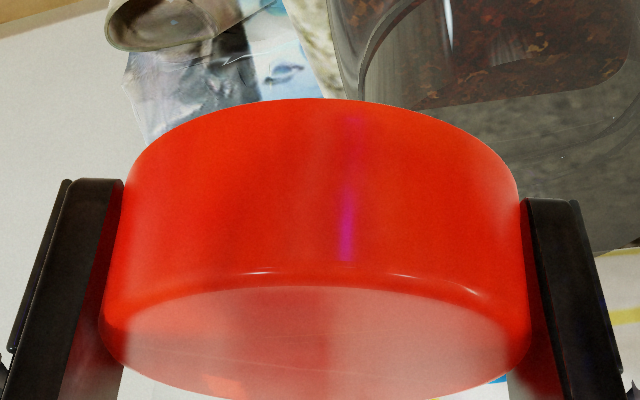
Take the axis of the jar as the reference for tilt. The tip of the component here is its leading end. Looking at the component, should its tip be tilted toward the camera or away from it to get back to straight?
away

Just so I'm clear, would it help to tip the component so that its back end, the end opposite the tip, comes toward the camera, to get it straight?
Yes

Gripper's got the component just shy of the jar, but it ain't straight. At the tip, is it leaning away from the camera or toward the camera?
Toward

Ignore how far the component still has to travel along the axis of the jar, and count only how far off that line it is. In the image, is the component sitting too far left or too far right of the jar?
Left

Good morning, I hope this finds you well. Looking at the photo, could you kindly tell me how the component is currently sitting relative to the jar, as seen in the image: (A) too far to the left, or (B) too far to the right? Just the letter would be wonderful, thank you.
A

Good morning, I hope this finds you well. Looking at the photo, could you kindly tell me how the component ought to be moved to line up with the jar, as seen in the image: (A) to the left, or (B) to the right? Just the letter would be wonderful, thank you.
B

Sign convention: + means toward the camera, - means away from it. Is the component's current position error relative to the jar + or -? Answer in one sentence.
The error is +.

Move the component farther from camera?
Yes

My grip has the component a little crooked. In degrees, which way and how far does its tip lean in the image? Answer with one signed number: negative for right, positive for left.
-2°

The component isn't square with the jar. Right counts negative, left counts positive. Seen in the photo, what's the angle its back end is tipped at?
2°
